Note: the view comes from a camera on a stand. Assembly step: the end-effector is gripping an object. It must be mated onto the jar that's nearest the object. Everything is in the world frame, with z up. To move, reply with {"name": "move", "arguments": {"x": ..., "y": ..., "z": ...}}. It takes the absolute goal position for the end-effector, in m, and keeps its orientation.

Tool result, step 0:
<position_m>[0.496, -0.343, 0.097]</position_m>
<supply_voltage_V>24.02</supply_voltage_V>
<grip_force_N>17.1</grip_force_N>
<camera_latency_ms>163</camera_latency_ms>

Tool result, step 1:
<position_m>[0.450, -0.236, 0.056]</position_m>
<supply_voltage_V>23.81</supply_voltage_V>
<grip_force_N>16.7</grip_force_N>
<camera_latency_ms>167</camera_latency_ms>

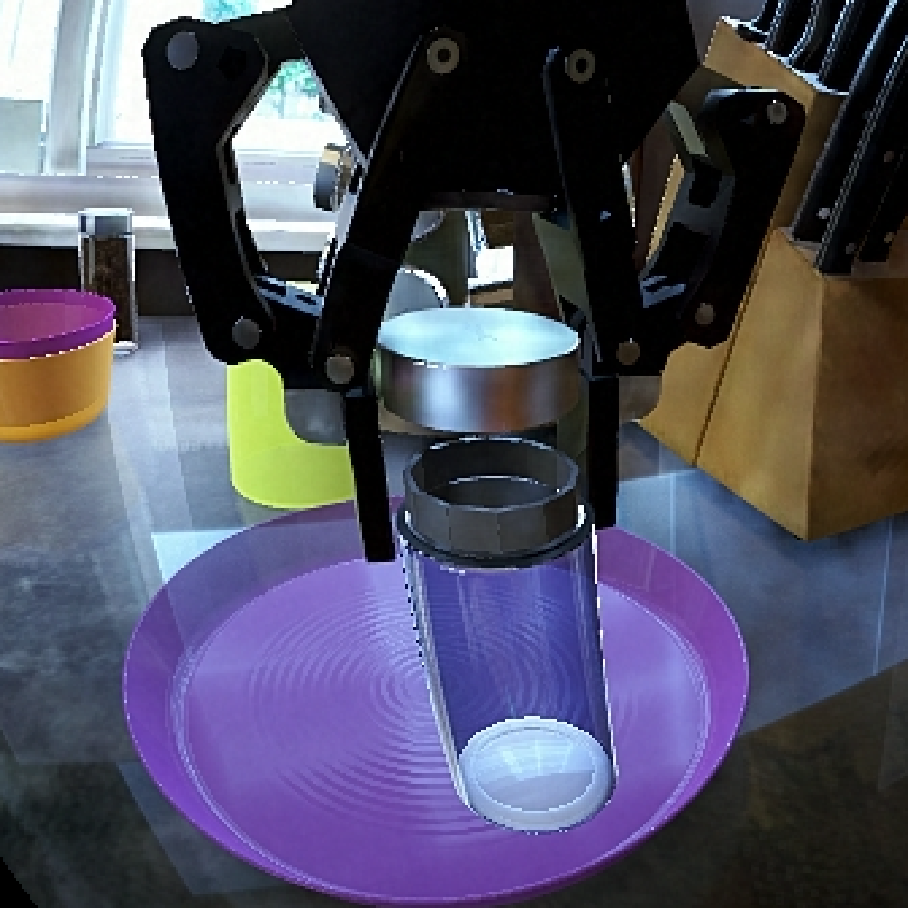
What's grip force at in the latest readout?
16.7 N
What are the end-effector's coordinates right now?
[0.450, -0.236, 0.056]
